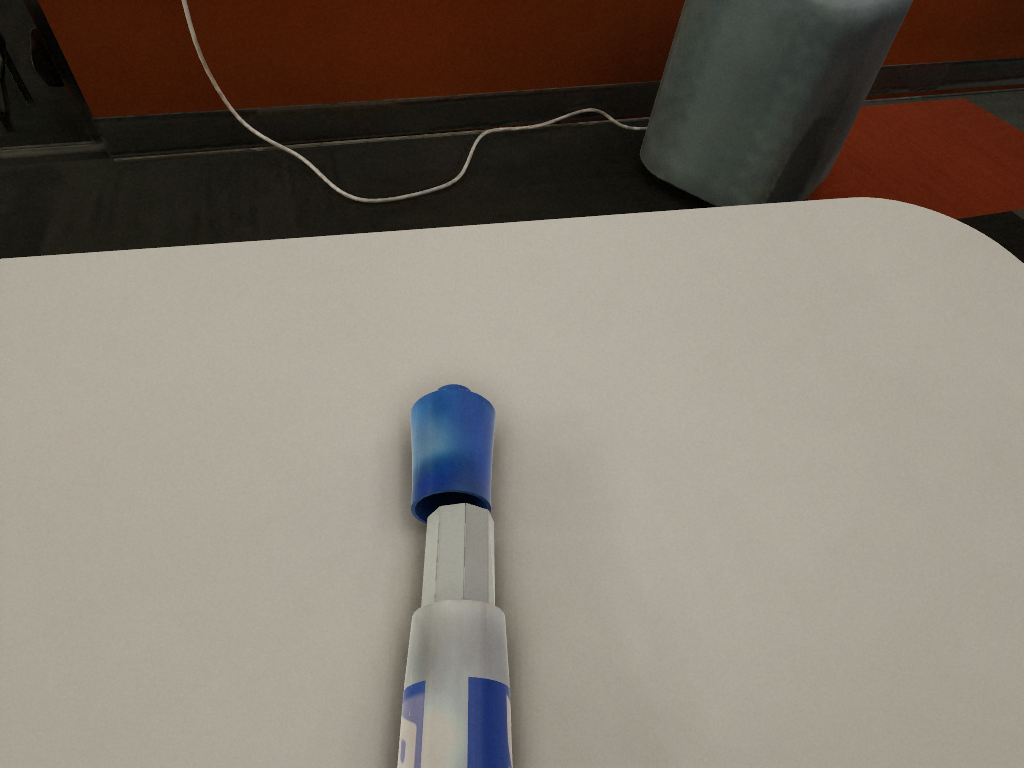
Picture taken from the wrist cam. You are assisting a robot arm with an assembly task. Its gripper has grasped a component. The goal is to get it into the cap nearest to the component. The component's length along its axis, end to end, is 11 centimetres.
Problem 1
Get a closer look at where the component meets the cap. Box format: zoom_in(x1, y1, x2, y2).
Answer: zoom_in(280, 390, 620, 730)
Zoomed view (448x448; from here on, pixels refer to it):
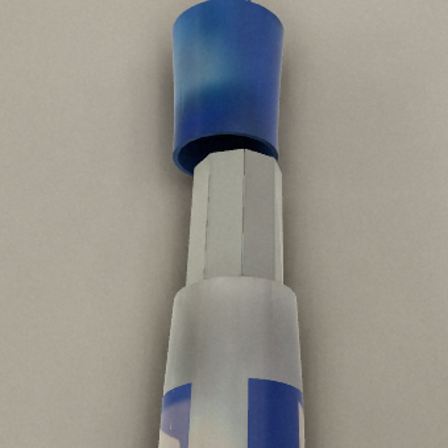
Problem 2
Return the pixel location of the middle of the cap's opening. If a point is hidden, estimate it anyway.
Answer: (225, 158)
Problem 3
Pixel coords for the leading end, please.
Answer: (238, 171)
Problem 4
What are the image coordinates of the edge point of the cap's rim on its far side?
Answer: (225, 180)
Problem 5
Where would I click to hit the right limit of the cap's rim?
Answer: (273, 158)
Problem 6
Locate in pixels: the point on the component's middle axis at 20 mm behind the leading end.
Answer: (235, 308)
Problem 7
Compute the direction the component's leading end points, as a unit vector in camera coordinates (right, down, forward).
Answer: [-0.04, -0.74, 0.67]
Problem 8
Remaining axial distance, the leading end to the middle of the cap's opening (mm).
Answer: 2.3 mm
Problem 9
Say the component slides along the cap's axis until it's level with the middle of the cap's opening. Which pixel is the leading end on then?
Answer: (238, 156)
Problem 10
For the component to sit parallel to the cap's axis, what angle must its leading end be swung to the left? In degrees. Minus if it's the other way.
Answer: 1
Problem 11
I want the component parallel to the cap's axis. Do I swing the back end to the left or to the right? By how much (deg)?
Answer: Right, 1°
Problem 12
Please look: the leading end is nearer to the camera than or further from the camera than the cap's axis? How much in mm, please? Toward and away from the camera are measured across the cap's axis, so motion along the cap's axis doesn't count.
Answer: Nearer, 0.4 mm
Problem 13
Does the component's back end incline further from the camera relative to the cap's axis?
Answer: No
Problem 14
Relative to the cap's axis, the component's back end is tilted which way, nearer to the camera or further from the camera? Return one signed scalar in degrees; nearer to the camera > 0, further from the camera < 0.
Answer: 2
